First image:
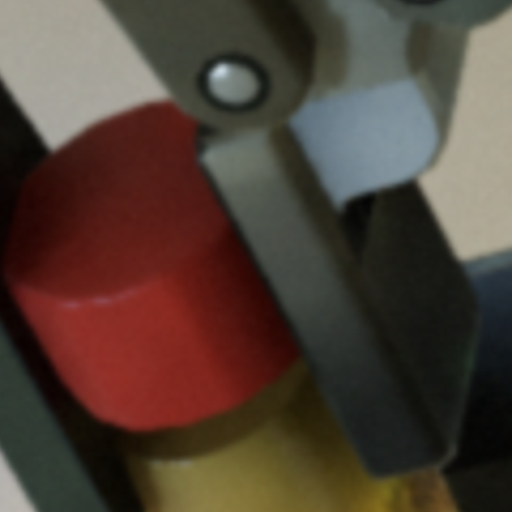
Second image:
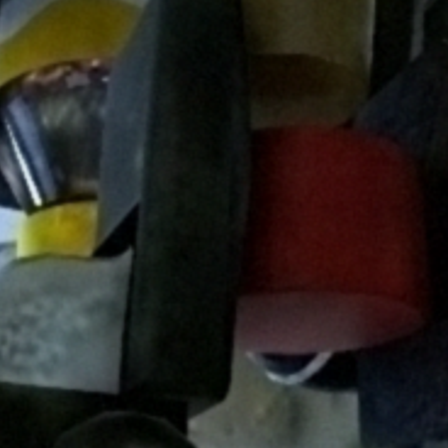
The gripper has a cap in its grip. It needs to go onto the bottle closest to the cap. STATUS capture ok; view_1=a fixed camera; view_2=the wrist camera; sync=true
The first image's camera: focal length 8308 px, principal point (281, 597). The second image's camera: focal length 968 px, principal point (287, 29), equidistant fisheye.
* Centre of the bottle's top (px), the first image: (209, 383)
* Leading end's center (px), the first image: (202, 327)
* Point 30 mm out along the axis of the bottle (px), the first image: (61, 115)
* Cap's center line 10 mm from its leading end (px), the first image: (152, 237)
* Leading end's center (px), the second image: (295, 178)
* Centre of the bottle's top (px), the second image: (275, 99)
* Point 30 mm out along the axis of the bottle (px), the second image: (279, 413)
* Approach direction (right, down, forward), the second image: [-0.02, -0.86, 0.51]
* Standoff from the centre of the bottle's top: 7 mm
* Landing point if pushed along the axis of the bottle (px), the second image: (293, 111)
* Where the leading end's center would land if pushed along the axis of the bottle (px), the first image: (237, 390)

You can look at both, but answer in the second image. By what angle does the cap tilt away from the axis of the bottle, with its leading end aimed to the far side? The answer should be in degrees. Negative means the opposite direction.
+1

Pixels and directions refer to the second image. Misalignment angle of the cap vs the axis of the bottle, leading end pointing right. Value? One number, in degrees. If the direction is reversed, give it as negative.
0

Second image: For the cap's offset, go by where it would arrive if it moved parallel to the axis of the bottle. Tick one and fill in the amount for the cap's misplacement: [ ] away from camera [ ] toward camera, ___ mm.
Away from camera, 3 mm

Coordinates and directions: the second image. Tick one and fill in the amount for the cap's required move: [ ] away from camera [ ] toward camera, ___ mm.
Toward camera, 3 mm

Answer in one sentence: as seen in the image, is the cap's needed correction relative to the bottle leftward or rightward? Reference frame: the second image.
Its needed correction is leftward.

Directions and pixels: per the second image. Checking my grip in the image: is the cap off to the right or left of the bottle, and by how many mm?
Right, 2 mm

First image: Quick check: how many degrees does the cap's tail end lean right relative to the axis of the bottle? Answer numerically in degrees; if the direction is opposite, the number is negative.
0
